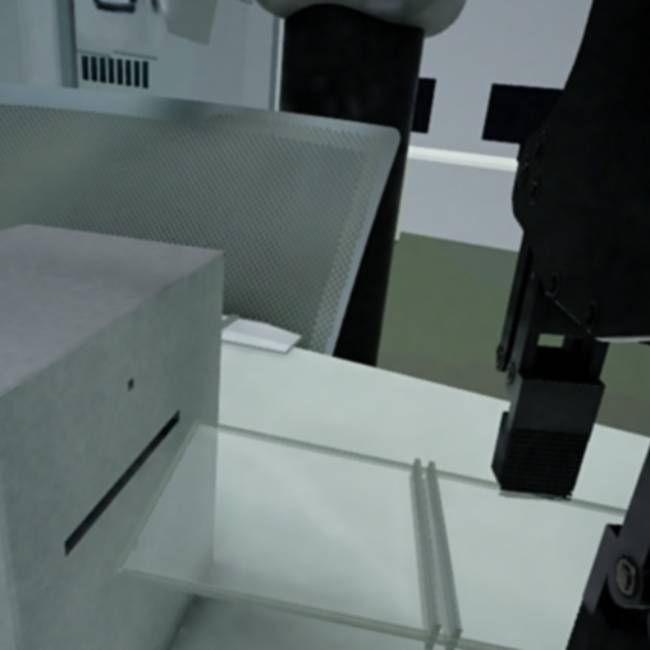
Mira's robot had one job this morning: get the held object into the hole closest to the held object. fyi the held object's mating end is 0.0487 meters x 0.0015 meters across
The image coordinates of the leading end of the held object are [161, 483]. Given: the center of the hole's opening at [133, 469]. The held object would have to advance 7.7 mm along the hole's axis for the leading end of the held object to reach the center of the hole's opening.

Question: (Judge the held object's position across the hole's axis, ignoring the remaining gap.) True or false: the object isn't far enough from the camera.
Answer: True

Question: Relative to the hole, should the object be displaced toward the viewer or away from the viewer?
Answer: Away from the viewer

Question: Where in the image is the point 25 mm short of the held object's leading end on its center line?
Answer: [285, 509]

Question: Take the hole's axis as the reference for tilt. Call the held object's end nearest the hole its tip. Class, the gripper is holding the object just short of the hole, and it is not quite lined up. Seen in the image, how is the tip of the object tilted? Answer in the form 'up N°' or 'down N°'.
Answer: up 2°

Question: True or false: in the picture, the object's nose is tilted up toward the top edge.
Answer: True

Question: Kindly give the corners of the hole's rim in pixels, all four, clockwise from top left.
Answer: [179, 408], [179, 419], [65, 557], [64, 542]

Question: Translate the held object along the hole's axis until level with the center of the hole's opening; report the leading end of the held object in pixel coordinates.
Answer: [124, 476]

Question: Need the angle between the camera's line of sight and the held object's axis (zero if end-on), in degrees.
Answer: 78

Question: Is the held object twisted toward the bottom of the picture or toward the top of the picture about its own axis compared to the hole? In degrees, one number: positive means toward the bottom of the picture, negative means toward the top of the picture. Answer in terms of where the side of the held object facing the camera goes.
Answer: 2

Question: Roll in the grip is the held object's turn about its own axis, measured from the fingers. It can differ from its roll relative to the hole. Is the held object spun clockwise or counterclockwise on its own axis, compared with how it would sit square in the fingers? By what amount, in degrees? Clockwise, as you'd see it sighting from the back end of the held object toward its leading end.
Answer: 1° counterclockwise

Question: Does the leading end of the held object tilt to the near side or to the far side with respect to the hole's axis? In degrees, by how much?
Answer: 7° to the near side

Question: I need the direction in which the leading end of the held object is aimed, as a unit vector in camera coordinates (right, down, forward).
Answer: [-0.98, -0.21, -0.01]
